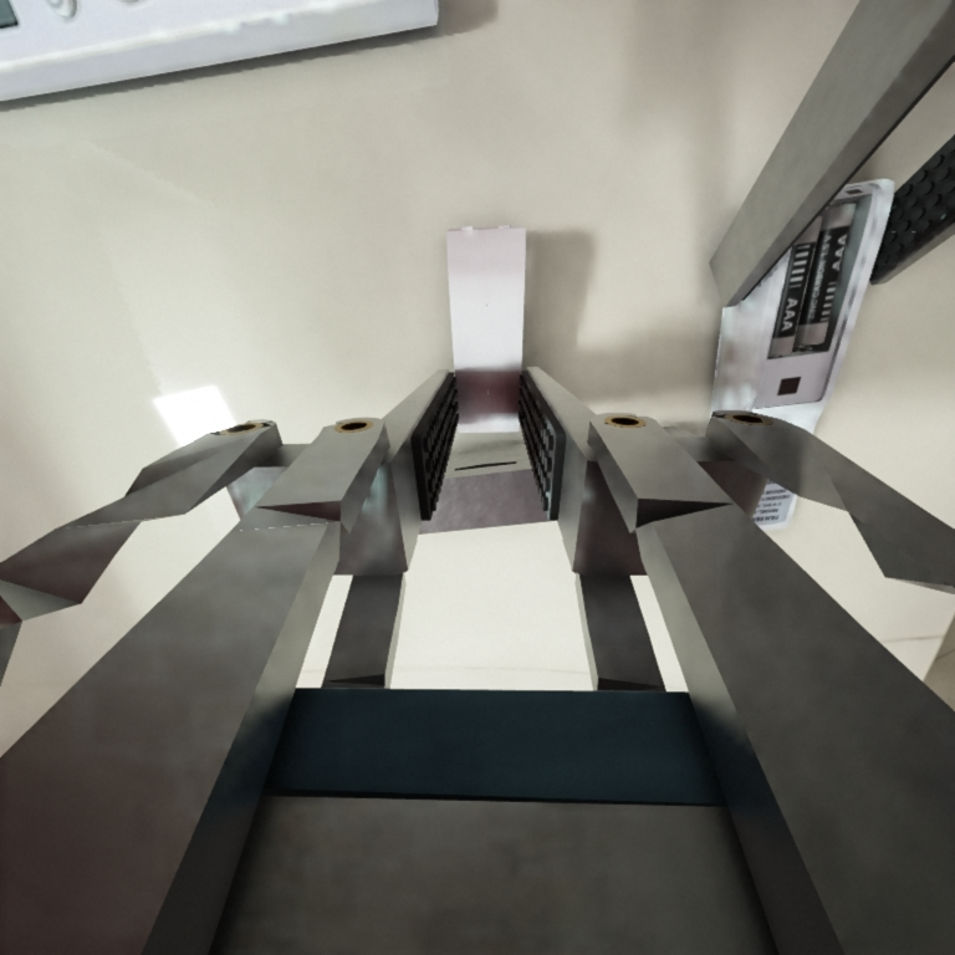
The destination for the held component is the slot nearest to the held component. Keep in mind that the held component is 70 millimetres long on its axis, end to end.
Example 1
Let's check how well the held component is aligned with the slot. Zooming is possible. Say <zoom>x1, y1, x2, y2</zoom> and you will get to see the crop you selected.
<zoom>320, 130, 710, 520</zoom>
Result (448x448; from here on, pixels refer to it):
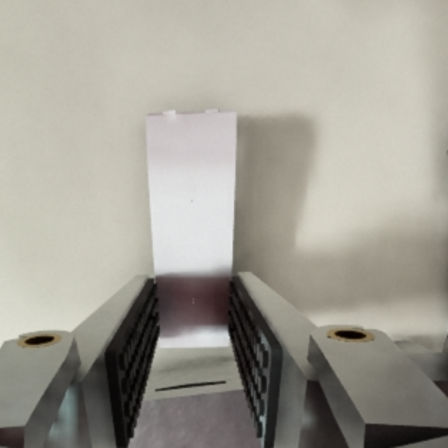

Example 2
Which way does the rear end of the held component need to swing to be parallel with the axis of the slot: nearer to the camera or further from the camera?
Further

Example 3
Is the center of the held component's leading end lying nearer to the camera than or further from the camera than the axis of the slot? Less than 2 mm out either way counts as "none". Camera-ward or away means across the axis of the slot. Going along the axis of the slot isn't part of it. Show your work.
Leading end at [193, 346], slot at [190, 385]
Gap along the axis ≈ 12.7 mm
Pushed straight in, it lands at [198, 379]
Its miss has a component of 5.3 px further from the camera
Scale that way ≈ 0.86 px/mm
Offset = 5.3 / 0.86 = 6.2 mm
=> Further

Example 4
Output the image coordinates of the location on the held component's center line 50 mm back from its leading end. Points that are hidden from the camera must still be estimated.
[191, 190]

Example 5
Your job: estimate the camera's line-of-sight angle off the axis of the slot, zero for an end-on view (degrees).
71 degrees
